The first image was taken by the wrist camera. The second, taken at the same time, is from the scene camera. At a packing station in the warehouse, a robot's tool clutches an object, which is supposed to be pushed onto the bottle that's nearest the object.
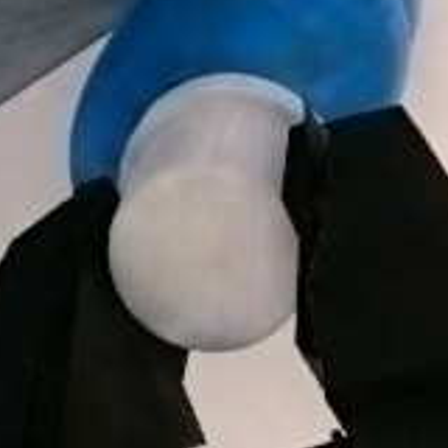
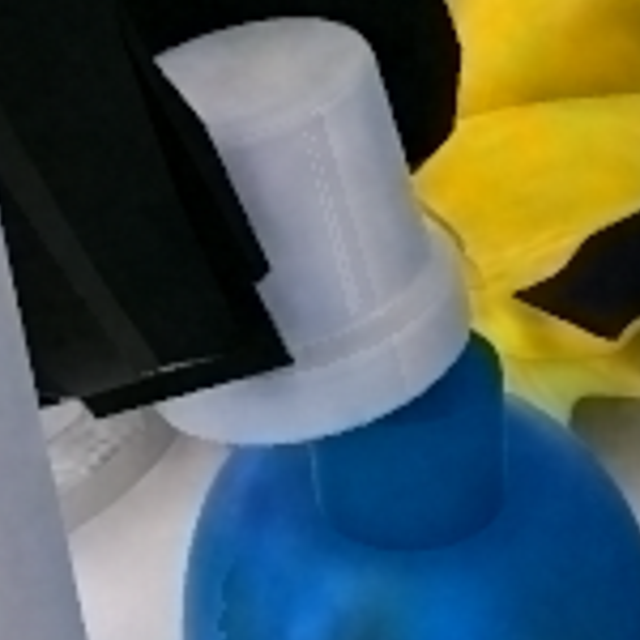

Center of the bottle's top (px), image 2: [400, 366]
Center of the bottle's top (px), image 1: [188, 140]
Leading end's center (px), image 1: [233, 176]
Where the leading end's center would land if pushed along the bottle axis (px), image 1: [238, 169]
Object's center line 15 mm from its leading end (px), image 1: [217, 226]
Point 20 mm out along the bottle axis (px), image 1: [144, 179]
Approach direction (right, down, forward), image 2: [0.16, 0.82, 0.55]
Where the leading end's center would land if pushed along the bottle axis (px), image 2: [311, 384]
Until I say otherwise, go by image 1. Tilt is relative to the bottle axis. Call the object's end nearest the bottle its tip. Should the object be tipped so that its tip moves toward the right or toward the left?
Its tip should move toward the right.
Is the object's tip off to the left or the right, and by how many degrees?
The left, 5°
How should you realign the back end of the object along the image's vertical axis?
Tilt it up
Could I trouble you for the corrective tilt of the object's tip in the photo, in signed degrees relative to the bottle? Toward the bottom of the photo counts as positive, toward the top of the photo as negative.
+7°
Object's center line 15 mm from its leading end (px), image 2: [259, 179]
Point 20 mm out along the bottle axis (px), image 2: [381, 140]
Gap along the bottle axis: 3.4 mm
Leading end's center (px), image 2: [307, 349]
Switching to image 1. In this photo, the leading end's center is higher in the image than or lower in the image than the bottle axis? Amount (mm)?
3.3 mm lower
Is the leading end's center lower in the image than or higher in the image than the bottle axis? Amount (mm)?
3.3 mm lower
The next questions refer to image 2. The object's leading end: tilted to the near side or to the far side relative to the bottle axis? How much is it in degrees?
3 deg to the near side
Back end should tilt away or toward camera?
toward
